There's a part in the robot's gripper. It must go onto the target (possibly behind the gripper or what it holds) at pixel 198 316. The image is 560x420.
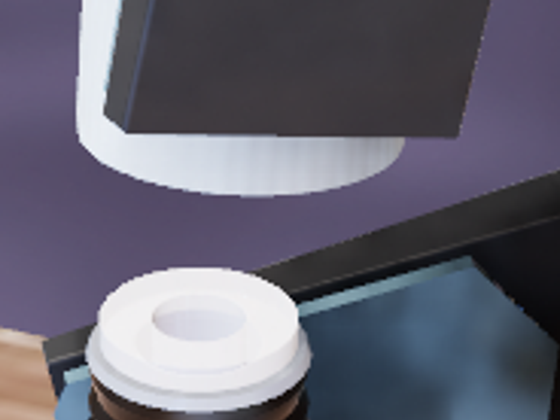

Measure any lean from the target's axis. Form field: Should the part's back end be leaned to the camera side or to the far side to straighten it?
The back end should be leaned 7° to the camera side.
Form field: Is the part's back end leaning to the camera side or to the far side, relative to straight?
The back end leans 7° to the far side.
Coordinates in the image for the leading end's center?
(240, 133)
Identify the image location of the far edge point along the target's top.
(199, 266)
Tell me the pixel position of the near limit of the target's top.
(198, 369)
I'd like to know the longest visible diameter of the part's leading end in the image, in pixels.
328 px
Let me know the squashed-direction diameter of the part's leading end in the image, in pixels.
120 px
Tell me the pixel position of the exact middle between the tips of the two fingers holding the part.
(185, 40)
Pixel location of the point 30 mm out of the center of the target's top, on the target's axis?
(200, 1)
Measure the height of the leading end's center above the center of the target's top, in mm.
17.8 mm
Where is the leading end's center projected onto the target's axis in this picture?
(199, 132)
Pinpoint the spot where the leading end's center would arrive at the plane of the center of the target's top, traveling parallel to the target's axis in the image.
(239, 318)
